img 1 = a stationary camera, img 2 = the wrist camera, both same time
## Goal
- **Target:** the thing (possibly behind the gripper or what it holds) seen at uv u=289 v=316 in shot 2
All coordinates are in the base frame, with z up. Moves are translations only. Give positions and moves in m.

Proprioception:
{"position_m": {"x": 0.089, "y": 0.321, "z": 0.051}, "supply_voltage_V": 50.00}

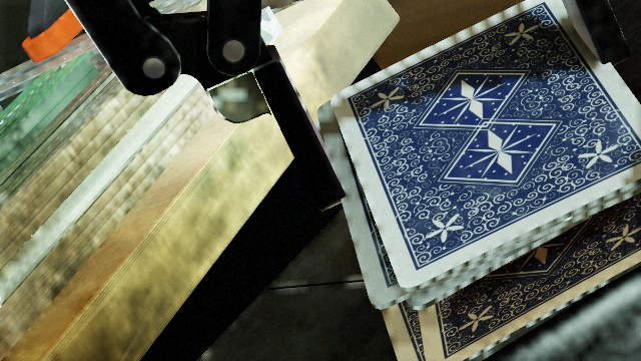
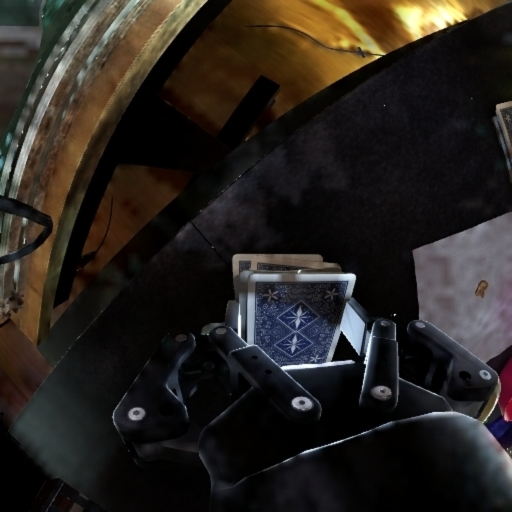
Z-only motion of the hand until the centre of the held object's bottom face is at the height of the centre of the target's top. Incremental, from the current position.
{"x": 0.000, "y": 0.000, "z": -0.022}
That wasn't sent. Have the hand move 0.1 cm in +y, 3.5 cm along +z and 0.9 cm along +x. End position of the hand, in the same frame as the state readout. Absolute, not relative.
{"x": 0.098, "y": 0.322, "z": 0.086}
